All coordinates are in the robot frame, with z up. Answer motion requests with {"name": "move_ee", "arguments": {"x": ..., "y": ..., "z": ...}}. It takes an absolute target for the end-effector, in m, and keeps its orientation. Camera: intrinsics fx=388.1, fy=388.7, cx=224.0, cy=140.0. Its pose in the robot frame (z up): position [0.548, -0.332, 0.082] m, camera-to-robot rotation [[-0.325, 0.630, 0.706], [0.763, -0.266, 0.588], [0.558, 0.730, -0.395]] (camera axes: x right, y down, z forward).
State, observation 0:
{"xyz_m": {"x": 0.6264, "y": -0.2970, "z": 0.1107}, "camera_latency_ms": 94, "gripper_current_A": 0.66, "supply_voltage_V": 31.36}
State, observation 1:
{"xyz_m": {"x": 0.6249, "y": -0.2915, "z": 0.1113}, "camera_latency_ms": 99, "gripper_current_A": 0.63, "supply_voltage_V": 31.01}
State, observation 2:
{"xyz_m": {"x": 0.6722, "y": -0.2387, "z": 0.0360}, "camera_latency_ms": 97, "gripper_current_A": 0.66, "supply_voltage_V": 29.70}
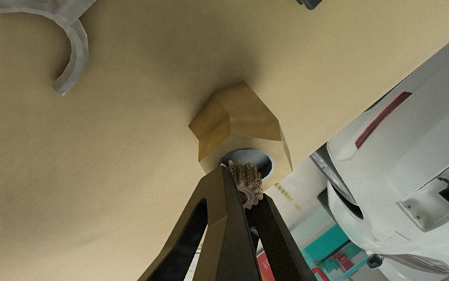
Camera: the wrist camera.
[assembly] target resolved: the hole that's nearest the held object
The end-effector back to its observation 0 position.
{"name": "move_ee", "arguments": {"x": 0.6264, "y": -0.2970, "z": 0.1107}}
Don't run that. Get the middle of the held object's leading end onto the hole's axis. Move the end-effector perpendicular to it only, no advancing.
{"name": "move_ee", "arguments": {"x": 0.6675, "y": -0.2363, "z": 0.0374}}
